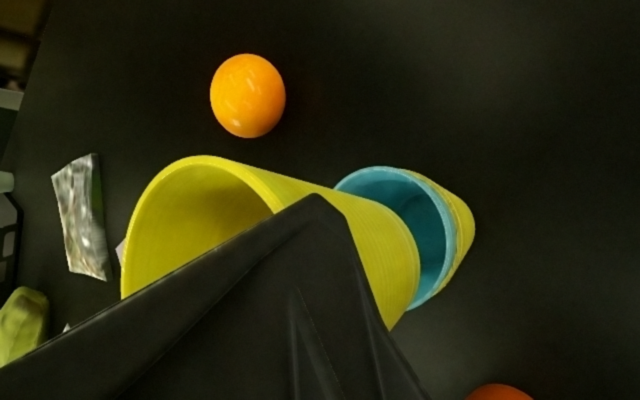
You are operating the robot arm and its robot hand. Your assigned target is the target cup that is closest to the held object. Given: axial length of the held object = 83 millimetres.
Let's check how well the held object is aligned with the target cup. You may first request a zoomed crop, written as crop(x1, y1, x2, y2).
crop(260, 60, 600, 400)
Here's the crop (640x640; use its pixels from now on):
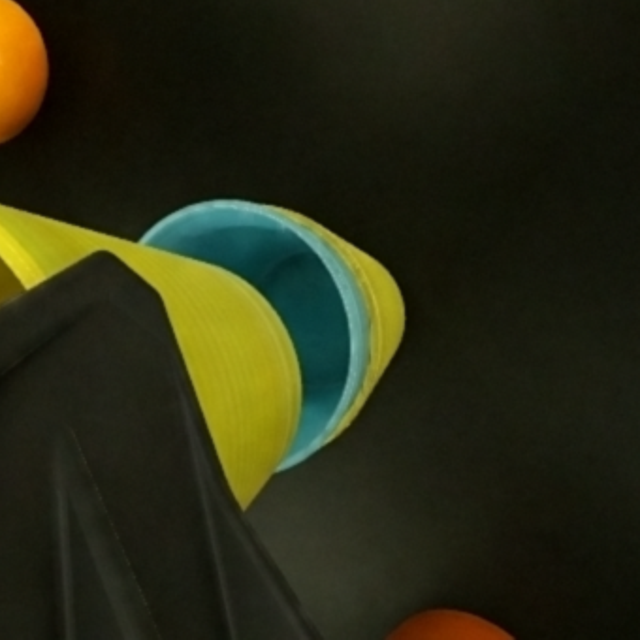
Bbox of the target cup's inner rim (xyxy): [114, 209, 349, 469]
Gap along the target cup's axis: 35.1 mm
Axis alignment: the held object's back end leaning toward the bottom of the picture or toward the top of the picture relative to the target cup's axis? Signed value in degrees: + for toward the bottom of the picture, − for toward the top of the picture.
0
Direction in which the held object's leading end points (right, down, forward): [0.59, -0.01, 0.81]
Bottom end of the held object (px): [188, 378]
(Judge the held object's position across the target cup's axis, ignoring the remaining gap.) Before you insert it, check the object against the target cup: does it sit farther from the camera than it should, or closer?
Closer
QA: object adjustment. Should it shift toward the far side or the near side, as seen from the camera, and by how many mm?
Far side, 8.2 mm
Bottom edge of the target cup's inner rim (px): [254, 469]
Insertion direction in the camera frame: [0.59, -0.01, 0.81]
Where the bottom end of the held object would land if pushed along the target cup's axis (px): [252, 360]
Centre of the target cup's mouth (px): [218, 338]
